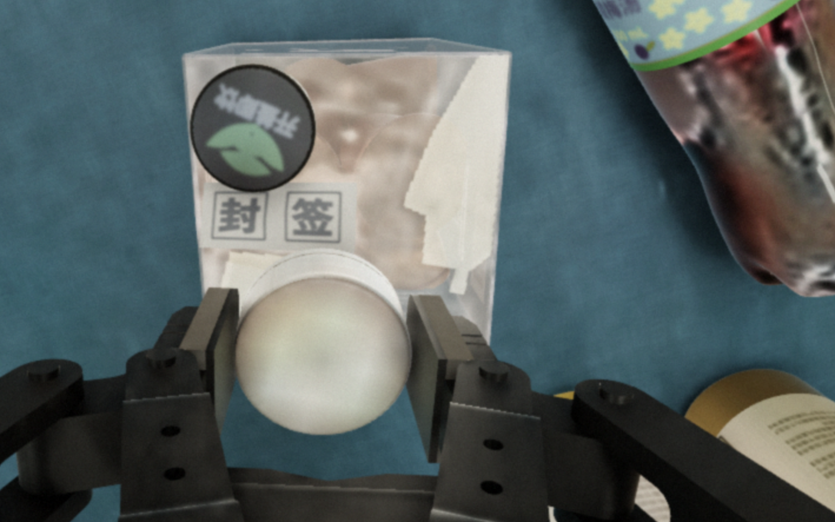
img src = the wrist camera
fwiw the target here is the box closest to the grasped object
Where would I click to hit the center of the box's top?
[347, 214]
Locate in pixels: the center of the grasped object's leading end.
[320, 325]
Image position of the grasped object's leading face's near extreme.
[310, 248]
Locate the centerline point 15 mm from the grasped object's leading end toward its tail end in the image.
[322, 352]
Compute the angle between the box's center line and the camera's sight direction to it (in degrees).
16°
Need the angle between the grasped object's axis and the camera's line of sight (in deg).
25°
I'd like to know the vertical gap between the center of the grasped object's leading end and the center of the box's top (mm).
18.3 mm
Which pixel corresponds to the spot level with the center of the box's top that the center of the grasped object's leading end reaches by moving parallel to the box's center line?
[319, 296]
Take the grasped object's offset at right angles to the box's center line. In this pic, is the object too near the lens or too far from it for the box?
Too far
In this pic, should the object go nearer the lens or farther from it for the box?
Nearer
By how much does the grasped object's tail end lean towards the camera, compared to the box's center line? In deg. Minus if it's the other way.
1
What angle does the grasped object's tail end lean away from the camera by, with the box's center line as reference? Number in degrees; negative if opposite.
-1
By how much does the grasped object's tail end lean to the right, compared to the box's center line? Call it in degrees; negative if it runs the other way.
0
